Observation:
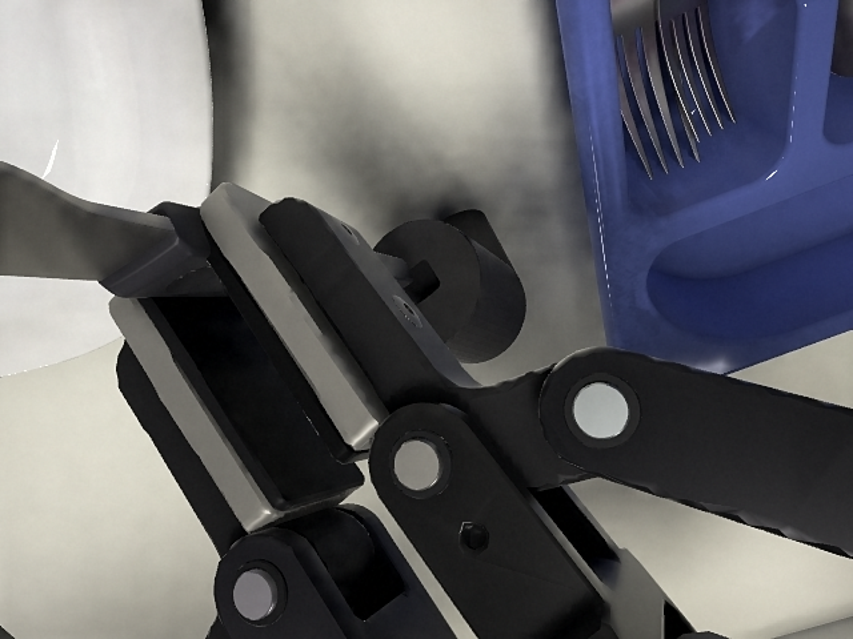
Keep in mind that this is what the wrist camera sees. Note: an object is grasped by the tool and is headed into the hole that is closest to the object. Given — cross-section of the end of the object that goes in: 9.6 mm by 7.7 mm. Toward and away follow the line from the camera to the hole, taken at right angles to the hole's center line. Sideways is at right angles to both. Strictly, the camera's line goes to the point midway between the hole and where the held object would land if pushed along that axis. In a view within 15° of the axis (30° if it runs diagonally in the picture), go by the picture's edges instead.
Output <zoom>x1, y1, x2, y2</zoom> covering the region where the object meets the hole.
<zoom>340, 200, 480, 340</zoom>
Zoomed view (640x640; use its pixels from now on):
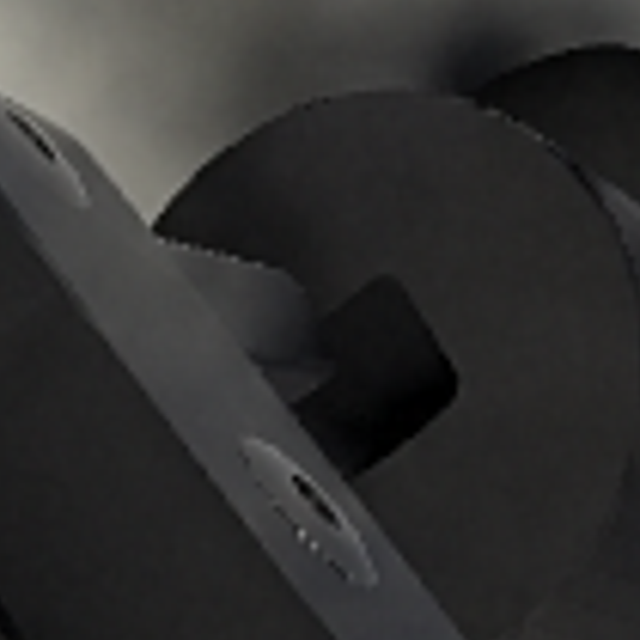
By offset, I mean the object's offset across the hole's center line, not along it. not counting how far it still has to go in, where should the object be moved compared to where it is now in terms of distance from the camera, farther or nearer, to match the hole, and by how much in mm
nearer, 1.6 mm
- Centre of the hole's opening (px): [355, 386]
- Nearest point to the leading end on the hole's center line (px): [283, 355]
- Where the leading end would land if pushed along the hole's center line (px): [332, 385]
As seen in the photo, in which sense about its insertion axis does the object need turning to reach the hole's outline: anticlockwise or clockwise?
anticlockwise
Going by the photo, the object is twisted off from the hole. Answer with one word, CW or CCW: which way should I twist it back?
CCW
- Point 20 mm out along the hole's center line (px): [211, 322]
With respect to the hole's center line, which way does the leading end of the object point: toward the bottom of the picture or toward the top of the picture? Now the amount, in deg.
Up, 4°
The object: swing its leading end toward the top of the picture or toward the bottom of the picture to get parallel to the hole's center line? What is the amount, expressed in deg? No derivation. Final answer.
Down, 4°
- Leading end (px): [259, 354]
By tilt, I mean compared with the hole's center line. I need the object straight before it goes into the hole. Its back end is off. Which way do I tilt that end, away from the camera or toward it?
Away from the camera.
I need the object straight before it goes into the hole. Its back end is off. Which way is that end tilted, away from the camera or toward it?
Toward the camera.
